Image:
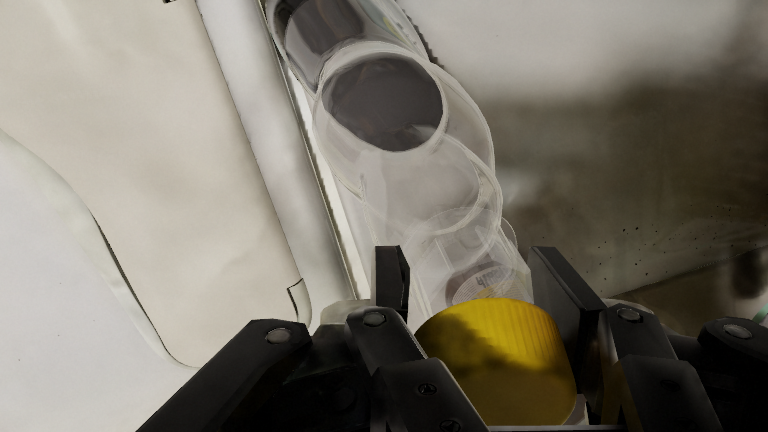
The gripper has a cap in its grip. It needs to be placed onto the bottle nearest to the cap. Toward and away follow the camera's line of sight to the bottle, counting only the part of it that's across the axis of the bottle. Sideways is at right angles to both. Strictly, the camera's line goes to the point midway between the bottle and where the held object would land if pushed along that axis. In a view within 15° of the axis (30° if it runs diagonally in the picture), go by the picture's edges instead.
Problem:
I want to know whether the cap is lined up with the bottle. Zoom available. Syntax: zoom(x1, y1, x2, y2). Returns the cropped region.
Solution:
zoom(380, 122, 690, 432)
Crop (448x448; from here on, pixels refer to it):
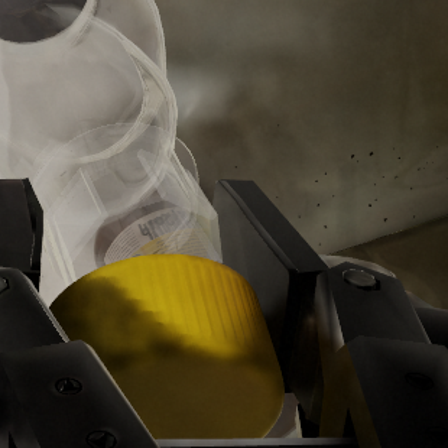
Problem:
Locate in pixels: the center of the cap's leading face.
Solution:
(149, 326)
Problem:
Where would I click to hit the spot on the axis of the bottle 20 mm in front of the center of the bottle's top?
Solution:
(187, 347)
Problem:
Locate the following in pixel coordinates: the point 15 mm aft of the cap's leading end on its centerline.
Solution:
(166, 409)
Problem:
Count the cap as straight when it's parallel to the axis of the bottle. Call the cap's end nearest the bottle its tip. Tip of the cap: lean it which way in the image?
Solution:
Left
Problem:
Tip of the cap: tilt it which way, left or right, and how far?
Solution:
10.6° to the left
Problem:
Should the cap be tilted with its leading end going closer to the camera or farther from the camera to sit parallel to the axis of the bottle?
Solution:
Farther
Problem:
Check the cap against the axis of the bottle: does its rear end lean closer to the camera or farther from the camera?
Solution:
Farther
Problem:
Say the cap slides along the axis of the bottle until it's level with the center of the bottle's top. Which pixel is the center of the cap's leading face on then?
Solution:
(122, 268)
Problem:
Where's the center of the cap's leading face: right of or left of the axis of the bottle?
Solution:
Left
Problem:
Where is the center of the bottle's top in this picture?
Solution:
(145, 262)
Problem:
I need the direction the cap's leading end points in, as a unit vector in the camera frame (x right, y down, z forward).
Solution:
[-0.05, -0.64, 0.77]
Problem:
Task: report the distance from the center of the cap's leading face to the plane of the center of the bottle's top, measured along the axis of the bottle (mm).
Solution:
14.0 mm
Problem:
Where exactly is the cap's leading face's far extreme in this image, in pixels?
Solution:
(179, 384)
